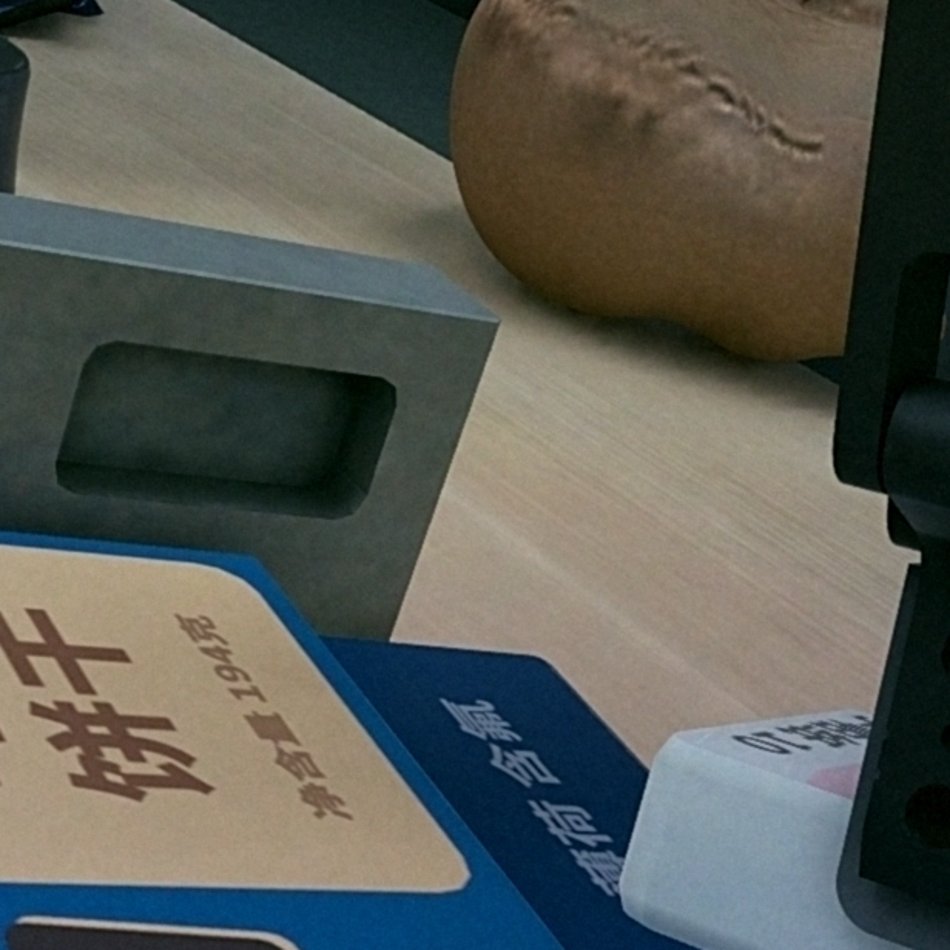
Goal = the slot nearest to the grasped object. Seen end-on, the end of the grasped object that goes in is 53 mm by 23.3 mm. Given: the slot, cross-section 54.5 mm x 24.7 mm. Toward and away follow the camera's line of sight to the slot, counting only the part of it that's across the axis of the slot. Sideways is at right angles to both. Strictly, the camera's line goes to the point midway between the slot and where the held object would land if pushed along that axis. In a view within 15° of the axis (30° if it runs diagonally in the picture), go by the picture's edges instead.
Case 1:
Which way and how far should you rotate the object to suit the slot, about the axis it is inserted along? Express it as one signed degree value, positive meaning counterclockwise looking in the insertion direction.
+5.4°
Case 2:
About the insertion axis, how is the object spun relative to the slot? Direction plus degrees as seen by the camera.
CW 5.4°
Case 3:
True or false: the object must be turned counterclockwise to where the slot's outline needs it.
True
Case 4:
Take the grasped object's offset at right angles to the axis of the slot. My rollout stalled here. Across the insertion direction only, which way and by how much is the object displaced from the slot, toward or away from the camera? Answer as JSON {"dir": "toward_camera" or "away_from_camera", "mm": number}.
{"dir": "away_from_camera", "mm": 9}
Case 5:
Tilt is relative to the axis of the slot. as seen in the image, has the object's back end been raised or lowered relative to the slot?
it's been raised.
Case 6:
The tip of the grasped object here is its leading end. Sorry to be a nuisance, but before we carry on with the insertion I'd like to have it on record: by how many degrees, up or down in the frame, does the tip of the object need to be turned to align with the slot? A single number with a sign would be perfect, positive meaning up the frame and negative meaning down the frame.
+19.8°
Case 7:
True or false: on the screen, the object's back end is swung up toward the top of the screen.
True
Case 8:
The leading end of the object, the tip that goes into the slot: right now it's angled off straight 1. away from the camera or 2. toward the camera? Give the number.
2
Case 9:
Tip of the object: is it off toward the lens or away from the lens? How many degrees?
Toward the lens, 16.8°
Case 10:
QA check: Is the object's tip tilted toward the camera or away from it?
The tip is tilted 16.8° toward the camera.
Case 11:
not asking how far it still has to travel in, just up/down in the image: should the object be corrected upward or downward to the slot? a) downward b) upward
a
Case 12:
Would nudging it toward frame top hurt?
Yes
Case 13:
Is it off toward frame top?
Yes
